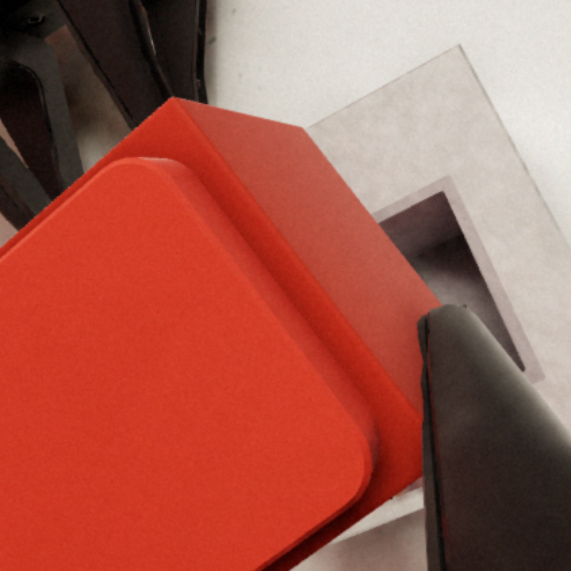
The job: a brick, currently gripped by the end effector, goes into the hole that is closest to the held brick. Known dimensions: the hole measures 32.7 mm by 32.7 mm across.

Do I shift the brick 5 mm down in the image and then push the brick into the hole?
No. That move goes the wrong way. Swing the brick's rear end 14.6° up in the image and 21.2° away from the camera, pivoting on its leading end. Twist it 11.9° clockwise, as seen from its rear end. Shift the brick 5 mm up in the image. Then slide it straight in.
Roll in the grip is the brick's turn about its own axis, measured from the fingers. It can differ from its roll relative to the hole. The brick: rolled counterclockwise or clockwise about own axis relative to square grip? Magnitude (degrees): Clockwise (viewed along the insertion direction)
12.6° counterclockwise
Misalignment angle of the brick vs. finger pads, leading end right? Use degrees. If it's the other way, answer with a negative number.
0.0
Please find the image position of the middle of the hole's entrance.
(392, 316)
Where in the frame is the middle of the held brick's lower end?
(282, 303)
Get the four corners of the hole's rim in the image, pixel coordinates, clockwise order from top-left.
(282, 271), (443, 190), (526, 370), (337, 451)
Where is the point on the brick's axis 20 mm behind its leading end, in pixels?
(227, 341)
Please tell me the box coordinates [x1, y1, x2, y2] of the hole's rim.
[282, 190, 526, 451]
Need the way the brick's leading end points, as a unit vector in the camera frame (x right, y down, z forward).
[0.20, -0.01, 0.98]
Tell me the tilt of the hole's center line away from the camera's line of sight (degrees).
22.7
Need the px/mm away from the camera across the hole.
5.6
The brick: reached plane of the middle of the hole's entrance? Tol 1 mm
No
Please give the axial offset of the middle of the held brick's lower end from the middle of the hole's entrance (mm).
34
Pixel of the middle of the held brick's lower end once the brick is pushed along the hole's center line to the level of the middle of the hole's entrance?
(379, 346)
